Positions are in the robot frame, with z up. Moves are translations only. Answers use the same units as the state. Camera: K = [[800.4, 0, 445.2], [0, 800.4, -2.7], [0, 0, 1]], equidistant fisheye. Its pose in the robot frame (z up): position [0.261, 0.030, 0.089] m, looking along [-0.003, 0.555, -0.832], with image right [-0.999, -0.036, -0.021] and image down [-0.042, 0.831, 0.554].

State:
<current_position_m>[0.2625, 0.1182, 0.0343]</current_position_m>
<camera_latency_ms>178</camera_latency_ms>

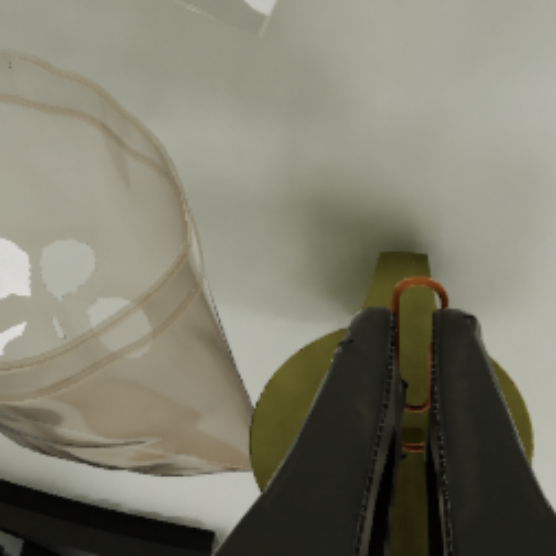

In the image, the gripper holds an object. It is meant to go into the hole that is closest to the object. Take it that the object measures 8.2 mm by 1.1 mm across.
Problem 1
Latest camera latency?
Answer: 178 ms
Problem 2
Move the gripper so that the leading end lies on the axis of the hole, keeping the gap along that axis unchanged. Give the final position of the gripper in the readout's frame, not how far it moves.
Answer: [0.2659, 0.1182, 0.0295]
